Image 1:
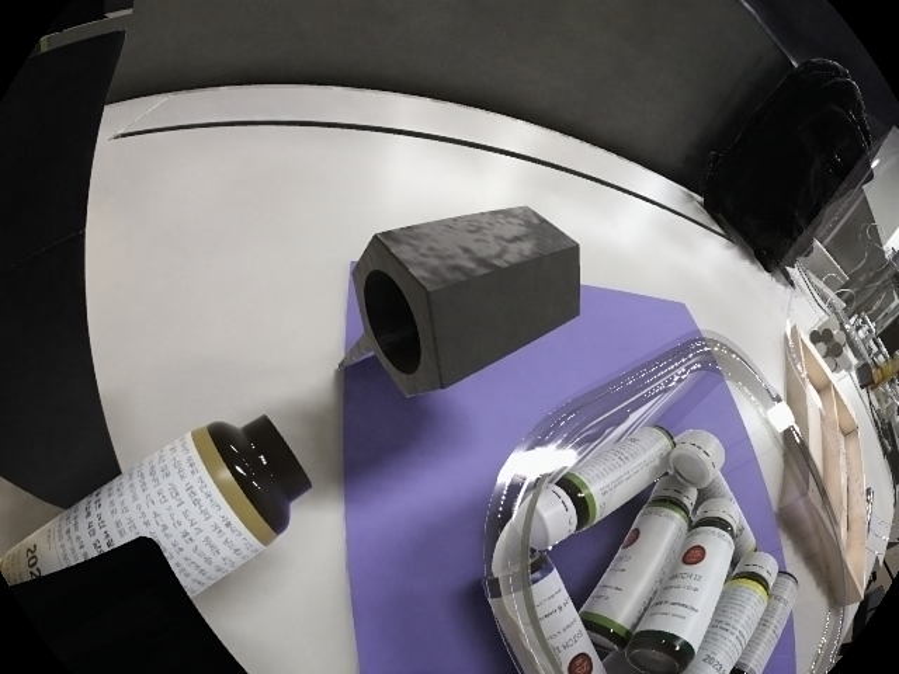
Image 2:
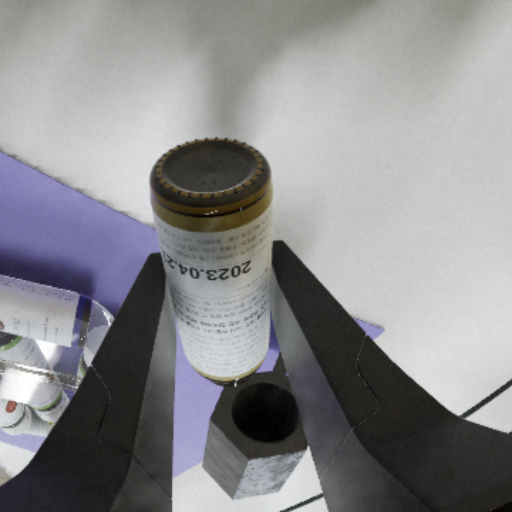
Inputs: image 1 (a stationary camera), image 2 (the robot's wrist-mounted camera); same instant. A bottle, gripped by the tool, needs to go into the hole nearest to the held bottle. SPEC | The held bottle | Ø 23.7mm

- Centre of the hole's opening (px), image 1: (389, 323)
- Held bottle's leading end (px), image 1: (286, 451)
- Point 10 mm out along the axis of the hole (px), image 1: (350, 338)
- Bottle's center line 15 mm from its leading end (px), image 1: (220, 494)
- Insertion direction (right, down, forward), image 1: [0.78, -0.34, 0.52]
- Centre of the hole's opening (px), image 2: (266, 411)
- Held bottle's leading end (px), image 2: (228, 363)
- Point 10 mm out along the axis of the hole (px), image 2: (271, 398)
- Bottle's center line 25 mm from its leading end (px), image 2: (222, 314)
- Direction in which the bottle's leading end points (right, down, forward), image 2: [0.02, 0.78, 0.62]
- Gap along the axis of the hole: 32.5 mm
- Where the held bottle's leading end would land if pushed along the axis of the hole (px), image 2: (218, 413)
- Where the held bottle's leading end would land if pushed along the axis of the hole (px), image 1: (430, 382)
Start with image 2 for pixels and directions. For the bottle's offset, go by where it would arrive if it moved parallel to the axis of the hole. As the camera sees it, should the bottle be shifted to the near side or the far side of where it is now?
the far side
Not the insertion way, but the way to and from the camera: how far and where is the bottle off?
6.1 mm too close to the camera
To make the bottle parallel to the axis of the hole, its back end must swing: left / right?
Right
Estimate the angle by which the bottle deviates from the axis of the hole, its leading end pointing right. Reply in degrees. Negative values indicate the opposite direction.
7.9
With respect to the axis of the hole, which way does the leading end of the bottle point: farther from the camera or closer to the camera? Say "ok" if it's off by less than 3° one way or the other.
Farther
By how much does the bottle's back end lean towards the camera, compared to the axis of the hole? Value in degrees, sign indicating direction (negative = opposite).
6.6
